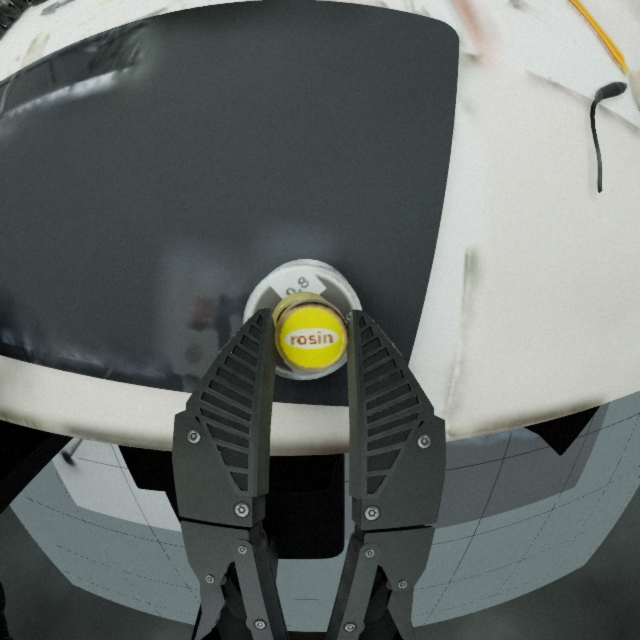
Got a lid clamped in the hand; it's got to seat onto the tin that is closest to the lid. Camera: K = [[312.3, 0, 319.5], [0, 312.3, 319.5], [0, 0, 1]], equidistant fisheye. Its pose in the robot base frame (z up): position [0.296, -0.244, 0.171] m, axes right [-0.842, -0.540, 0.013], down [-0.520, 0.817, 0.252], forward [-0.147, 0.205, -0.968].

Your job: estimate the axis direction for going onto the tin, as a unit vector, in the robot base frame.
[0.00, 0.00, -1.00]

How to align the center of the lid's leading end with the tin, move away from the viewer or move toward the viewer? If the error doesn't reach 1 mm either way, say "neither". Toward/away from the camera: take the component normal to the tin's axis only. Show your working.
Leading end at [312, 333], tin at [302, 329]
Gap along the axis ≈ 3.2 mm
Pushed straight on, it lands at [312, 331]
Its miss has a component of 0.5 px away from the viewer
Scale that way ≈ 2.21 px/mm
Offset = 0.5 / 2.21 = 0.2 mm
Answer: neither

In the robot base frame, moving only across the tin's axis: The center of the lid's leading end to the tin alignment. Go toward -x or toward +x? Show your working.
Move to the right ≈ -4.0 mm, along [-0.89, -0.46, 0.00]
Move away from the viewer ≈ -0.2 mm, along [-0.46, 0.89, 0.00]
x: -4.0 × -0.89 + -0.2 × -0.46 = 3.7 mm
Answer: +x

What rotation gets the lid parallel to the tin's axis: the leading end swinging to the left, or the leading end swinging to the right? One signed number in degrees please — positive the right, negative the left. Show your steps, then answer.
Leading end at [312, 333]
10 mm back along its center line: [311, 340]
If it were straight, that would be at [311, 340]
The difference has a component of 0.2 px to the left
At about 2.55 px/mm, that's 0.2 / 2.55 = 0.1 mm
Its back end leans asin(0.1 / 10) = 1° that way, so its leading end points to the right
Answer: -1

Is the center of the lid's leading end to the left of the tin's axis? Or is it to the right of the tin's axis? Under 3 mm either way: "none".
right

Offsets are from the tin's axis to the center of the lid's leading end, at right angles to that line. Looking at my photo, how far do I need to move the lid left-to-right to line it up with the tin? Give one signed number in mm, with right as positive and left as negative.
-4.0 mm

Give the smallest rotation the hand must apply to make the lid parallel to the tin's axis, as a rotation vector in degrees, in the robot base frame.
[1, 0, 0]

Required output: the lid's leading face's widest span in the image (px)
70

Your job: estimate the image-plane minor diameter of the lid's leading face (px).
67

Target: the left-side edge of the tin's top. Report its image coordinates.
[272, 326]

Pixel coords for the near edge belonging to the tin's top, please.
[305, 299]

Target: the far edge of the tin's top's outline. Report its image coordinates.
[300, 358]

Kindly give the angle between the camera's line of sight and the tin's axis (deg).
17
